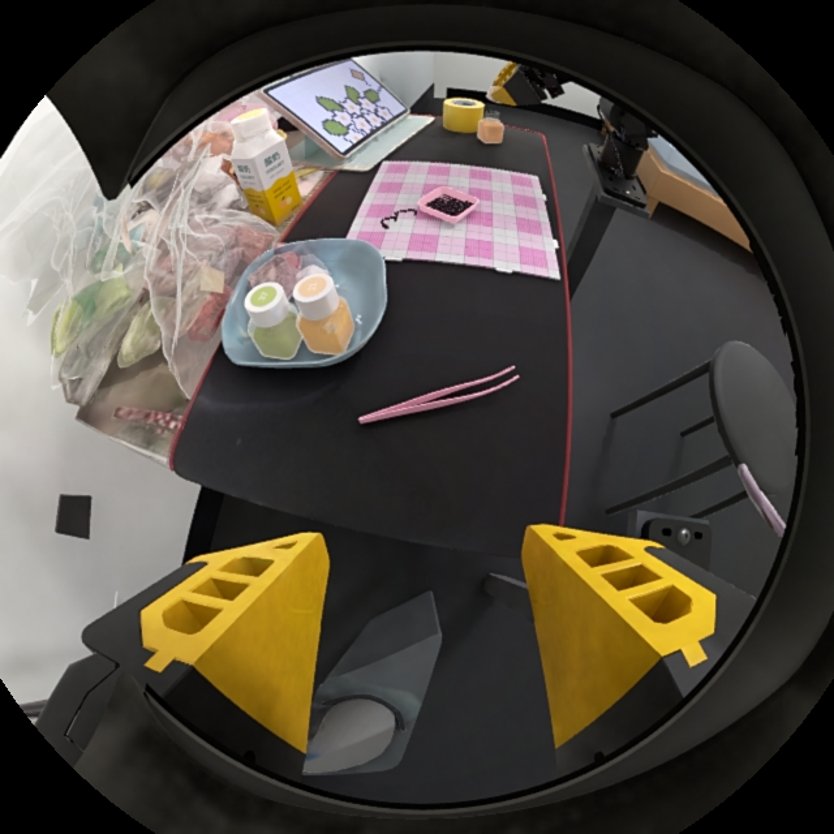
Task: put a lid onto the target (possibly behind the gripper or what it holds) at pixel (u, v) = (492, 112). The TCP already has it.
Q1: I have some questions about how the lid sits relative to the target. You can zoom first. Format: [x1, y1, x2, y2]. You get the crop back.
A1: [400, 30, 540, 170]
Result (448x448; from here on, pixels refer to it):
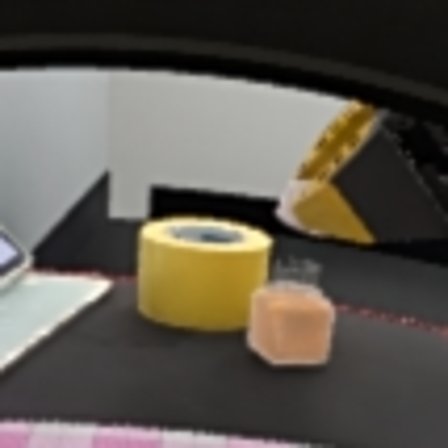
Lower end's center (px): [306, 222]
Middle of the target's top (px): [297, 265]
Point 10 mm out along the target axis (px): [299, 247]
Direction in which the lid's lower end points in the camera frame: [-0.18, 0.20, 0.96]
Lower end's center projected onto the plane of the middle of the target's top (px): [300, 269]

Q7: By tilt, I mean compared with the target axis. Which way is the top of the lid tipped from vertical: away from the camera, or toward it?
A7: toward
